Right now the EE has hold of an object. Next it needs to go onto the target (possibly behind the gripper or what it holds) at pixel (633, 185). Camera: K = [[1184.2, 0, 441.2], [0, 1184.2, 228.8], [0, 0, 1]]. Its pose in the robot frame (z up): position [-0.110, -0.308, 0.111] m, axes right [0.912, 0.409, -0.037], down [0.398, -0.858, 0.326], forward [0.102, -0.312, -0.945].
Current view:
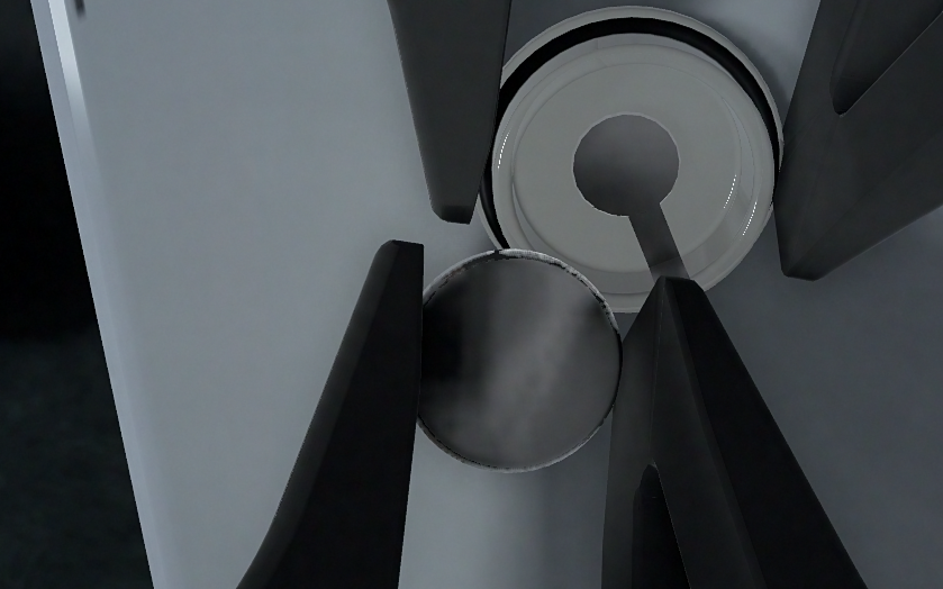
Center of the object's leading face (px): [508, 357]
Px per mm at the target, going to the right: 11.3
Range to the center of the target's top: 10.7 cm
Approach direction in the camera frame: [0.04, -0.33, 0.94]
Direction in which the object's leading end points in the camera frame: [-0.08, -0.09, 0.99]
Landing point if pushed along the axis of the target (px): [507, 339]
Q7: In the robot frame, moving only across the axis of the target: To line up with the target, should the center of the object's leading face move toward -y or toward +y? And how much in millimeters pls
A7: +y, 18 mm
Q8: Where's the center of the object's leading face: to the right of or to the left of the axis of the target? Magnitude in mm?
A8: Left, 14 mm
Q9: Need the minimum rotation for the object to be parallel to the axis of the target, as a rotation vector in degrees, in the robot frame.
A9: [15, 0, 0]
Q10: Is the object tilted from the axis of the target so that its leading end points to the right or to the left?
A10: Left
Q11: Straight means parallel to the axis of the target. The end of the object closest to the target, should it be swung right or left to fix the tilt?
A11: It should be swung right.
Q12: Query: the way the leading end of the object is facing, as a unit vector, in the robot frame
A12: [-0.01, -0.26, -0.96]
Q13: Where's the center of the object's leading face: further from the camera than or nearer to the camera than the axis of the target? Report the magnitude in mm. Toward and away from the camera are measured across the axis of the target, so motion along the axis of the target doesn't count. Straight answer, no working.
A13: Further, 13 mm
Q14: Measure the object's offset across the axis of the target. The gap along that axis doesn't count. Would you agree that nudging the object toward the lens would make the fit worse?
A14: No
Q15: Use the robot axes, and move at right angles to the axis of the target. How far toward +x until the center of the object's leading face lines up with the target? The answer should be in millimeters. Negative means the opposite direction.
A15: 4
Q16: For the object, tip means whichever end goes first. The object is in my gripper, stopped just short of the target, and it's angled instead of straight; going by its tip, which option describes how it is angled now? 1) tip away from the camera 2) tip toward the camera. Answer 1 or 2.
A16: 1
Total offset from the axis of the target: 19 mm
